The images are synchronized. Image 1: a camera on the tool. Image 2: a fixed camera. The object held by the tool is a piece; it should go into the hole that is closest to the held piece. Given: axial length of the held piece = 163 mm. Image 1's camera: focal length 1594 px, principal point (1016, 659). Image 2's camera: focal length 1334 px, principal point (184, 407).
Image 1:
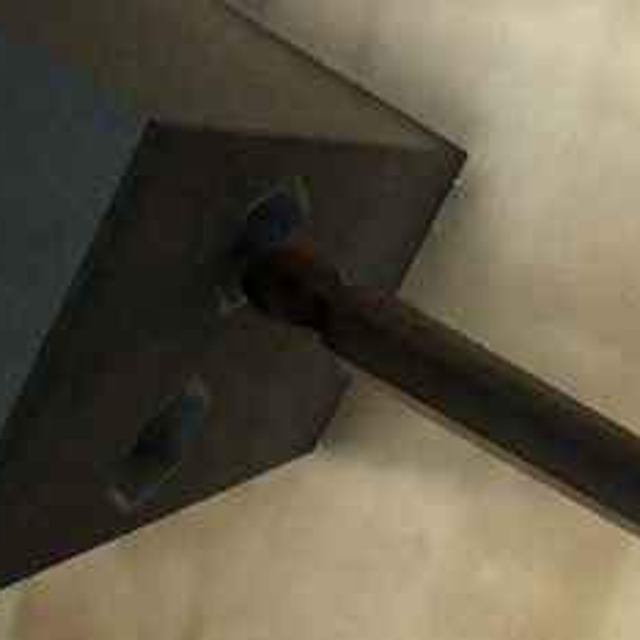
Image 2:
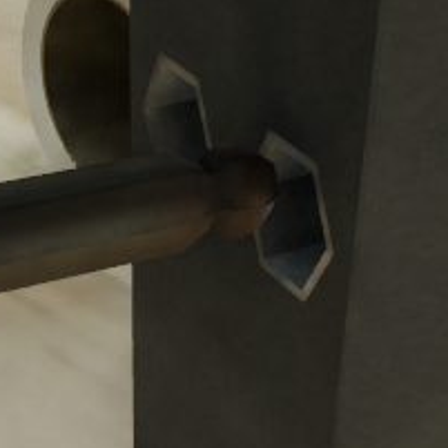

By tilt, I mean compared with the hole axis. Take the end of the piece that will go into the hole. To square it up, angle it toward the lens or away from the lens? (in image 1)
Toward the lens

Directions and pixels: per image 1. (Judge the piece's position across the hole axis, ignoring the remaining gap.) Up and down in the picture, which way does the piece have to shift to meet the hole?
Up

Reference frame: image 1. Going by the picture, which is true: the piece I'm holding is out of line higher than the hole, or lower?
lower

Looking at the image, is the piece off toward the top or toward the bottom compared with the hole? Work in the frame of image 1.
It's off toward the bottom of the image.

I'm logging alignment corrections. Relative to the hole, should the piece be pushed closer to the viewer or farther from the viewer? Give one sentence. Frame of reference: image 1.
It should be pushed farther from the viewer.
